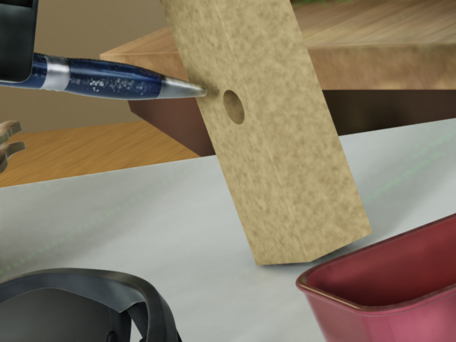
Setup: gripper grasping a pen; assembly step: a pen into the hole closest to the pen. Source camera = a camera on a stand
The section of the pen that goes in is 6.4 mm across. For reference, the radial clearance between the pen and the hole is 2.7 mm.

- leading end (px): (205, 91)
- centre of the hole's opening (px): (233, 107)
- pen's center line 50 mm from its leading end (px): (66, 74)
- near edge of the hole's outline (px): (242, 104)
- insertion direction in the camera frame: [0.82, -0.34, 0.46]
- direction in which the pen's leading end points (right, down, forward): [0.84, 0.08, 0.54]
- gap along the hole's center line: 6.1 mm
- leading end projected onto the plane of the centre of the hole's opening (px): (221, 85)
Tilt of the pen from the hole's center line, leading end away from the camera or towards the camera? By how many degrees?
away, 7°
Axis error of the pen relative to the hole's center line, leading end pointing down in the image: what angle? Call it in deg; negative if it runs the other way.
24
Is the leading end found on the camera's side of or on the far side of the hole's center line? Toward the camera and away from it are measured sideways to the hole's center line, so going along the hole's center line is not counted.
far side
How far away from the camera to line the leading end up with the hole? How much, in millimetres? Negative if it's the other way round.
-2.6
